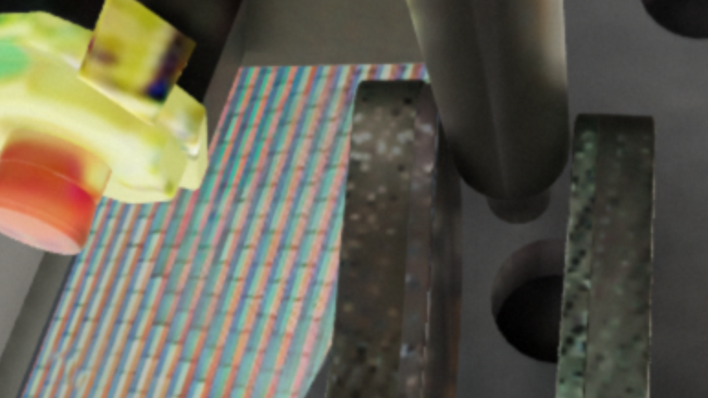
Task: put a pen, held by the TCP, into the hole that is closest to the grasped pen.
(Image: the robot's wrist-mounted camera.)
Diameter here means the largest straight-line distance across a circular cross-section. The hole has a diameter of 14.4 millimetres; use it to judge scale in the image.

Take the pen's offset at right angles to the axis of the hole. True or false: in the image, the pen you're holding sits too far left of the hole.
True

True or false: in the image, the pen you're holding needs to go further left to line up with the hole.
False

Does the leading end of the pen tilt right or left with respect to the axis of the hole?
Right

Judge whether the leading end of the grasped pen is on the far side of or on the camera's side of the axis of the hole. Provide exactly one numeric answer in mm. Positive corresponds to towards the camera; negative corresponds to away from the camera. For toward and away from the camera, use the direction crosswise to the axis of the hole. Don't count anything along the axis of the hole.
-1.9

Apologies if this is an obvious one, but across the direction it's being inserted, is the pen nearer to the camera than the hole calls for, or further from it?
further

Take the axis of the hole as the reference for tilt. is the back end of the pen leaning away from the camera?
no
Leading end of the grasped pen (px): (518, 193)
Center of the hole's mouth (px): (556, 299)
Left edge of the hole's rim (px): (490, 299)
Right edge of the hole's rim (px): (622, 299)
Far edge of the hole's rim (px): (555, 237)
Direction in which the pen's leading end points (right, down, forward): [0.11, 0.36, 0.93]

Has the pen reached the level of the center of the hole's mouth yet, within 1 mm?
No
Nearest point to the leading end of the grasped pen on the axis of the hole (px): (558, 212)
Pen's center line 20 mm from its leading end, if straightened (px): (513, 98)
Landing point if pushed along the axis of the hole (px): (522, 282)
